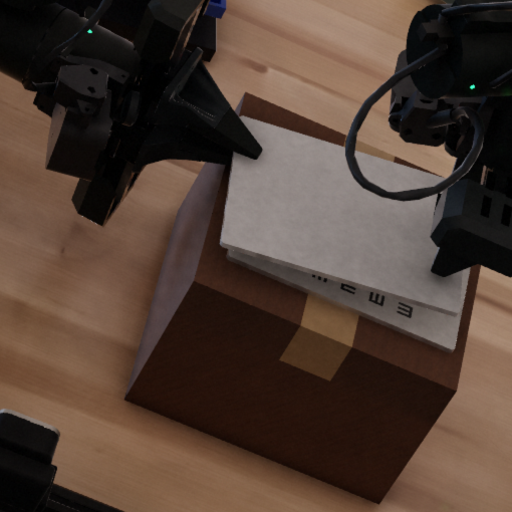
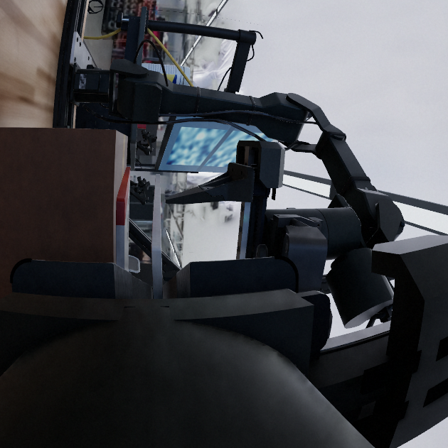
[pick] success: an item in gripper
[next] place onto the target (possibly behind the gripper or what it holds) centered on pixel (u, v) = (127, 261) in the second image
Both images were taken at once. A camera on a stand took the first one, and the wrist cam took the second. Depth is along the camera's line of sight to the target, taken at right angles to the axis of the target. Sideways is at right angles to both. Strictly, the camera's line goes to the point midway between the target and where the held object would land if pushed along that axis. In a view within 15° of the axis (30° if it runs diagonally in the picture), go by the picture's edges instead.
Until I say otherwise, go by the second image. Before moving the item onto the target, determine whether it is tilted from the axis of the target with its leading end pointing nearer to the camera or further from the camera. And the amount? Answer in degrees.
Further, 6 degrees

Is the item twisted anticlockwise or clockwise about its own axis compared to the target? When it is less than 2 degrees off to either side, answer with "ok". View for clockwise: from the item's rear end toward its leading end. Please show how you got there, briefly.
Across its leading end, its midline runs from (154, 195) to (159, 345)
Matched to the target, that would run from (154, 194) to (159, 349)
So it's rolled about 4° anticlockwise
=> Anticlockwise

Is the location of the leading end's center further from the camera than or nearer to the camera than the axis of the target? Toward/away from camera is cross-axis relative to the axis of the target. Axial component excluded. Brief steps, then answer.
The second image: leading end at (156, 281), target at (127, 261)
The first image: leading end at (346, 217), target at (357, 236)
Let g be the gap along the axis, d the offset away from the second image's camera, and s the offset downward in the second image
s ≈ 14.6 mm
In the second image it looks 20.7 mm out along the axis: 1.0 g + 0.01 d = 20.7
In the first image it looks -12.6 mm across the axis (right is positive): 0.98 d - 0.2 s = -12.6
Solving: g = 20.8 mm, d = -9.9 mm
=> Nearer

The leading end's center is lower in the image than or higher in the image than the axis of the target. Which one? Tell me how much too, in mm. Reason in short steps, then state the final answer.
Leading end at (156, 281), target at (127, 261)
Gap along the axis ≈ 20.8 mm
Pushed straight on, it lands at (127, 281)
Its miss has a component of 19.9 px toward the bottom of the picture
Scale that way ≈ 1.37 px/mm
Offset = 19.9 / 1.37 = 14.5 mm
=> Lower, 14.5 mm
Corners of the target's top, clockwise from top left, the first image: (261, 124), (480, 219), (454, 351), (226, 255)
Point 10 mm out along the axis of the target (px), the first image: (363, 227)
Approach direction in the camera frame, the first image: [-0.41, 0.63, 0.66]
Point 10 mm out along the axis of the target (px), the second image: (140, 261)
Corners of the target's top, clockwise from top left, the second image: (130, 166), (130, 403), (128, 286), (125, 198)
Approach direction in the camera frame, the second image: [-0.98, -0.04, -0.18]
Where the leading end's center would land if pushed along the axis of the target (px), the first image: (333, 237)

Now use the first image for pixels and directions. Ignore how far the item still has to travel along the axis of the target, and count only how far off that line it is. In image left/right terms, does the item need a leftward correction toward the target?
No

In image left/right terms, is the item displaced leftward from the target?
Yes
